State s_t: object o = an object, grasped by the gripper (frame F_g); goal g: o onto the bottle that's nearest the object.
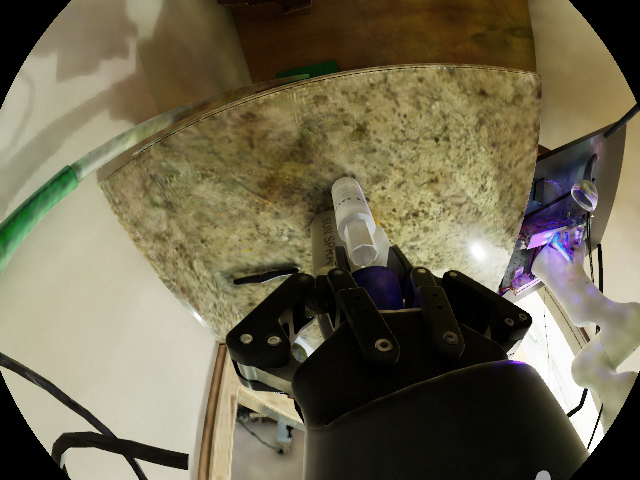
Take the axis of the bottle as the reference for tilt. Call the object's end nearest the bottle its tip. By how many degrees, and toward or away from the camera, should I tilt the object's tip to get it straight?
4 degrees, away from the camera.

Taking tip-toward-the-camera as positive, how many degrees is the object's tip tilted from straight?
4 degrees

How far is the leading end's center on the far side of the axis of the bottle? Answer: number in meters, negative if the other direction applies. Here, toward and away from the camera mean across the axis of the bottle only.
-0.010

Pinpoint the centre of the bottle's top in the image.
x=363, y=255

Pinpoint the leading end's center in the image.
x=371, y=282

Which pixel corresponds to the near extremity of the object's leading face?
x=367, y=266

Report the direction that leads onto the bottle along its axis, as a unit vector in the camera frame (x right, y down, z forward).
[-0.03, -0.61, 0.79]

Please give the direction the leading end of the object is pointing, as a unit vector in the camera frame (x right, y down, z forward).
[0.02, -0.68, 0.73]

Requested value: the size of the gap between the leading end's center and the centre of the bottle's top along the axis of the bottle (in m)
0.038

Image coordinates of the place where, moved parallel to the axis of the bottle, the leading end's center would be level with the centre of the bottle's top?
x=362, y=246

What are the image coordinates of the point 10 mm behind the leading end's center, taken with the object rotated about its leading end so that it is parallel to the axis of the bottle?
x=374, y=294
